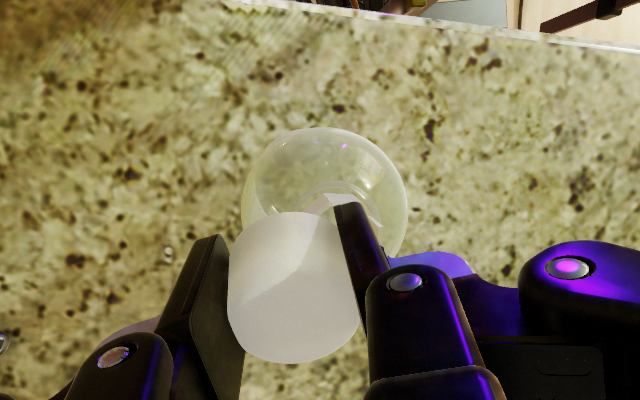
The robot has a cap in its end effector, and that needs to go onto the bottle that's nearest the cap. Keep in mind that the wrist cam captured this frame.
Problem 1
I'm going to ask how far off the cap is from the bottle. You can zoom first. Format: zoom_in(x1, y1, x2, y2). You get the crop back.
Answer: zoom_in(150, 110, 440, 400)
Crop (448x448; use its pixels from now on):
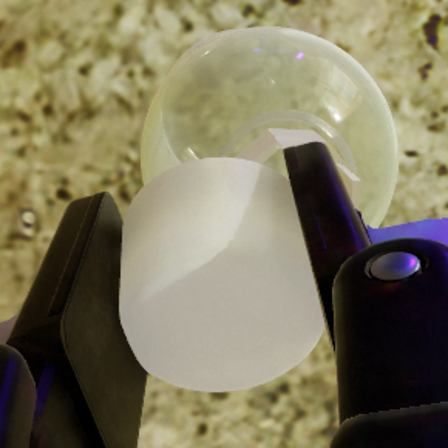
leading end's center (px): (217, 232)
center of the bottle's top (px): (298, 202)
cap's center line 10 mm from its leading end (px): (221, 280)
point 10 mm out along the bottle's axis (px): (307, 217)
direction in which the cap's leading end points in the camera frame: [-0.10, -0.56, 0.82]
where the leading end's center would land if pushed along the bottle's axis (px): (214, 209)
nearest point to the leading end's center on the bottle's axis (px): (311, 224)
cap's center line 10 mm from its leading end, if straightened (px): (220, 251)
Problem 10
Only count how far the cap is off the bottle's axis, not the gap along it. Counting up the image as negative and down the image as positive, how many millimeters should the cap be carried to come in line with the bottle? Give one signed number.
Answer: -0.9 mm
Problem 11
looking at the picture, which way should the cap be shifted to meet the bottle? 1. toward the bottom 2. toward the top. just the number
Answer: 2
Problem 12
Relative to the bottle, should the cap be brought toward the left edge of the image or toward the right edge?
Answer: It should be brought toward the right edge.
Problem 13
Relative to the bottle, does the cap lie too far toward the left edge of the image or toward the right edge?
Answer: It lies too far toward the left edge.
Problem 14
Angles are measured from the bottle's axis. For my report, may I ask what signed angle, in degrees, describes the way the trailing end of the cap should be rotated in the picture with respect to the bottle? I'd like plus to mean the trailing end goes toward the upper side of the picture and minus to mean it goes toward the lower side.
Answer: +26°
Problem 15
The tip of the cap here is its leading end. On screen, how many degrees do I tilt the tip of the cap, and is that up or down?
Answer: 26°, down
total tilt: 26 degrees
